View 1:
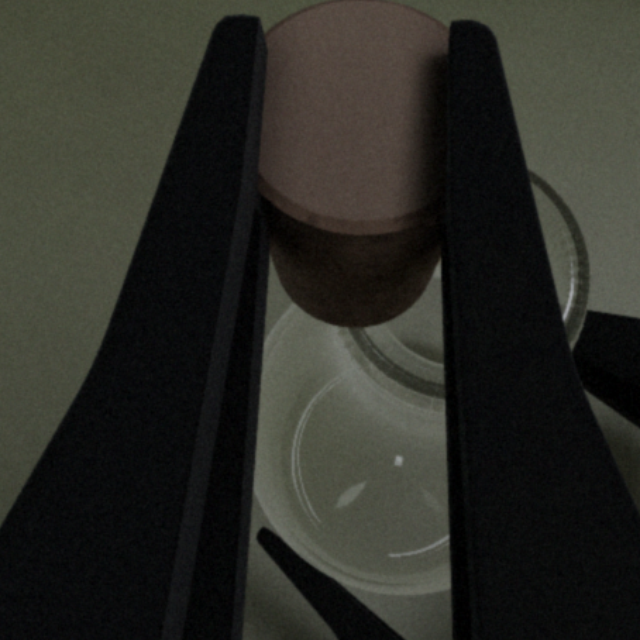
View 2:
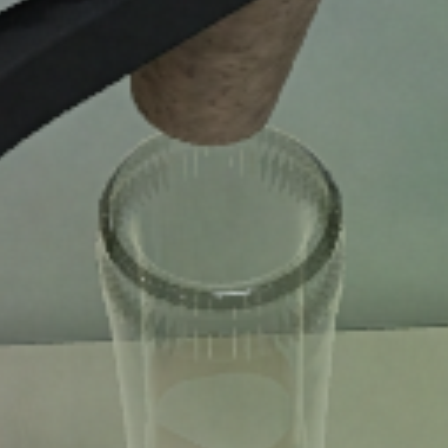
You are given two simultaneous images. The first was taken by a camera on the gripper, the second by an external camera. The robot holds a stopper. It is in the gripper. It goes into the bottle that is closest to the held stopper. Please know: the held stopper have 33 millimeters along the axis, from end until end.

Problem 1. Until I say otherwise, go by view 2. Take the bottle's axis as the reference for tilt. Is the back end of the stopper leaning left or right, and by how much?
Right, 11°
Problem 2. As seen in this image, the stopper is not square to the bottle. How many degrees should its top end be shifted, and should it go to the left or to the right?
11 degrees, to the left
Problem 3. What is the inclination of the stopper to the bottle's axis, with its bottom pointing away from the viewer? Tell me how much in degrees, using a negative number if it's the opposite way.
-1
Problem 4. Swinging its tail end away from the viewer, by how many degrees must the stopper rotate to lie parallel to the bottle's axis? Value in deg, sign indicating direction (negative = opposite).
-1
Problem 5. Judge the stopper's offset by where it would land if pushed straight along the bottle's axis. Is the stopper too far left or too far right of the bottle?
left
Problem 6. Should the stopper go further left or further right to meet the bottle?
right
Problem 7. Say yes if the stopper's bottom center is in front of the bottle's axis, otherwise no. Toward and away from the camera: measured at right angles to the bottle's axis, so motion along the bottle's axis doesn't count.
no
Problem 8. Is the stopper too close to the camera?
No.
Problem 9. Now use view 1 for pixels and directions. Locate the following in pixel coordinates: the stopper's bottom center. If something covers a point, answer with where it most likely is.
(354, 254)
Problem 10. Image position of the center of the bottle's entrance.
(464, 270)
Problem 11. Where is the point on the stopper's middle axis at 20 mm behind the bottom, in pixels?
(358, 173)
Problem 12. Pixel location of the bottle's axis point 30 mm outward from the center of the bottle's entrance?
(484, 210)
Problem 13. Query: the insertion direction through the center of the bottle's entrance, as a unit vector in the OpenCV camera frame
[-0.05, 0.24, 0.97]
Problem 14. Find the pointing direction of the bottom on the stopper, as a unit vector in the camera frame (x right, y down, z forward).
[-0.07, 0.43, 0.90]
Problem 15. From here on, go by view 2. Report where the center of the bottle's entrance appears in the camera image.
(219, 202)
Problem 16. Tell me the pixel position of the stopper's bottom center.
(200, 98)
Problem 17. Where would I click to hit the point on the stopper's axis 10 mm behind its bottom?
(215, 33)
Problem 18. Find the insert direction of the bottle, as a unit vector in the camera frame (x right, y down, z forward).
[0.08, 0.66, 0.75]
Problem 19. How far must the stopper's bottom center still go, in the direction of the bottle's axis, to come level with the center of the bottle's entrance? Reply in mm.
5.0 mm
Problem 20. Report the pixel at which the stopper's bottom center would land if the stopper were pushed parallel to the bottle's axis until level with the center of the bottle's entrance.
(202, 127)
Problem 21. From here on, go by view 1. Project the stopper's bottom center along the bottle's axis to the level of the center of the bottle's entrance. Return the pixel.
(355, 263)
